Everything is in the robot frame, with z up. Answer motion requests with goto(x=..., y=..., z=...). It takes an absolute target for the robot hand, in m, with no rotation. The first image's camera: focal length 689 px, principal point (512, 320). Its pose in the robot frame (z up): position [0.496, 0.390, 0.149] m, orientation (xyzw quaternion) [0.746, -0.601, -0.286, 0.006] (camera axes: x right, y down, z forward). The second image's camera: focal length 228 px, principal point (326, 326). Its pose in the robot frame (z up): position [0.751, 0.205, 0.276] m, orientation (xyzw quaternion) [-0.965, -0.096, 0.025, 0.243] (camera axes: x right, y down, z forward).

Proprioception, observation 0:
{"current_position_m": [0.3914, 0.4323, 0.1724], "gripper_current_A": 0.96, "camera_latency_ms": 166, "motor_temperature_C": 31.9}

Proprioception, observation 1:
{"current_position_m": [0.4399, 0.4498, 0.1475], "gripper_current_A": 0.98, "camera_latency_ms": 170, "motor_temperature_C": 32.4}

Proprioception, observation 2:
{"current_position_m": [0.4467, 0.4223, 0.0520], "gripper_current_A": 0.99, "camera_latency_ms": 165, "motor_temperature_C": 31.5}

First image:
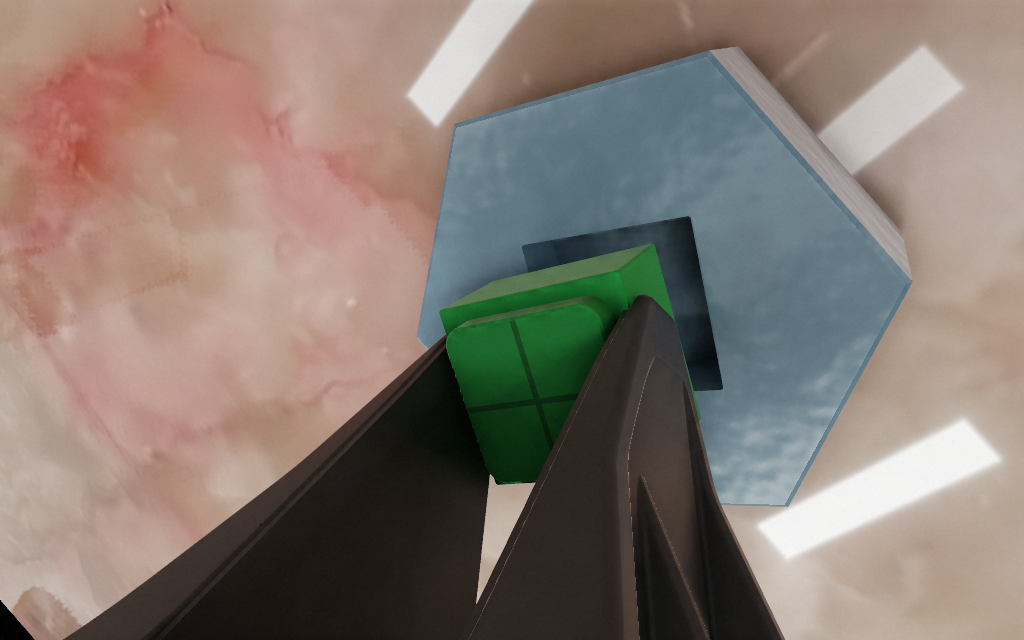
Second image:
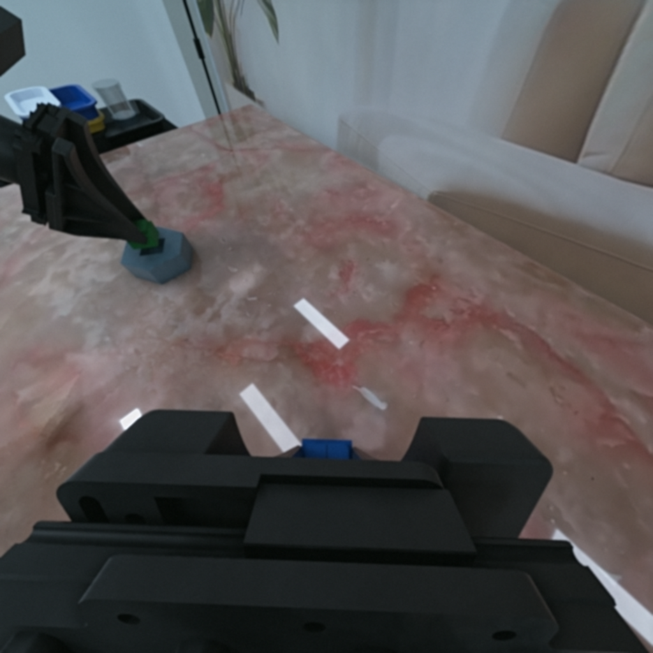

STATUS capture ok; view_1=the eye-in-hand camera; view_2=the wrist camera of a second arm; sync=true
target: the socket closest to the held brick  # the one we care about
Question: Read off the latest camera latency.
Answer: 165 ms
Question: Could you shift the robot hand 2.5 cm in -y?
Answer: goto(x=0.4467, y=0.3973, z=0.0520)
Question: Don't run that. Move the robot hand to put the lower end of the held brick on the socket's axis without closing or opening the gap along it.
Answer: goto(x=0.4499, y=0.4208, z=0.0520)
